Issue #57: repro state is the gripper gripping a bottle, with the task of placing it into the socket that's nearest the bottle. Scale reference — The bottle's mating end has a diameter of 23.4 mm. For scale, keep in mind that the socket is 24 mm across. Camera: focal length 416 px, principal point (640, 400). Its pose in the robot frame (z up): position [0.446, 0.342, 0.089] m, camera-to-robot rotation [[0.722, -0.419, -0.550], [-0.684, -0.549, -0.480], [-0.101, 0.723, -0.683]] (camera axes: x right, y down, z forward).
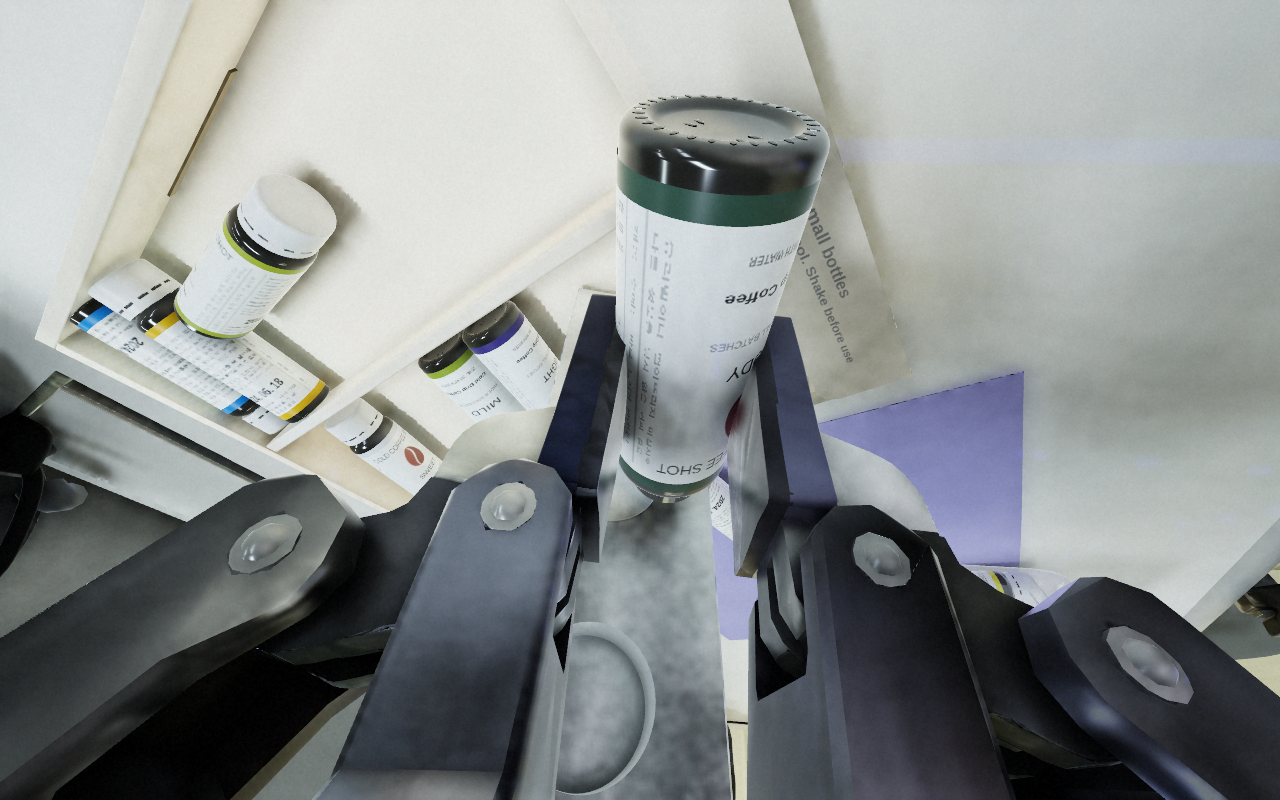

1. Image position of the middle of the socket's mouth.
(611, 474)

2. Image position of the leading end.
(666, 472)

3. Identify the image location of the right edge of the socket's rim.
(658, 489)

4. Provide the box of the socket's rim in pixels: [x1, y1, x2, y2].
[561, 435, 659, 520]

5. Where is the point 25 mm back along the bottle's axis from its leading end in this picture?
(678, 398)

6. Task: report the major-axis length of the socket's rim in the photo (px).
99

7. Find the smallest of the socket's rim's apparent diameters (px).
84

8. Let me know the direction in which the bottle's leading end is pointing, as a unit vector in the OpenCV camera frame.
[-0.05, 0.68, 0.73]

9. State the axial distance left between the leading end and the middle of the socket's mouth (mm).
7.1

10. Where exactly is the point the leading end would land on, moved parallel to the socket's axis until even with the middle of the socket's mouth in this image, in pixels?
(659, 487)

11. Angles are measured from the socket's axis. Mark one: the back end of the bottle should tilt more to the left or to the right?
right

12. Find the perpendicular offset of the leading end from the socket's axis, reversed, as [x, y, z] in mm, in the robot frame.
[-7.4, 9.8, -1.2]

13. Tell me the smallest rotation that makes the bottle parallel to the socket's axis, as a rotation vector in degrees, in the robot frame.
[0, 0, -7]

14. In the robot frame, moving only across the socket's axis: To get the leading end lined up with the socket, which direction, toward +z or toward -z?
-z

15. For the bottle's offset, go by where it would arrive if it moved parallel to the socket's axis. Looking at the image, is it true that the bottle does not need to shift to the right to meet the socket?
Yes

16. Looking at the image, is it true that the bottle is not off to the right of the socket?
No
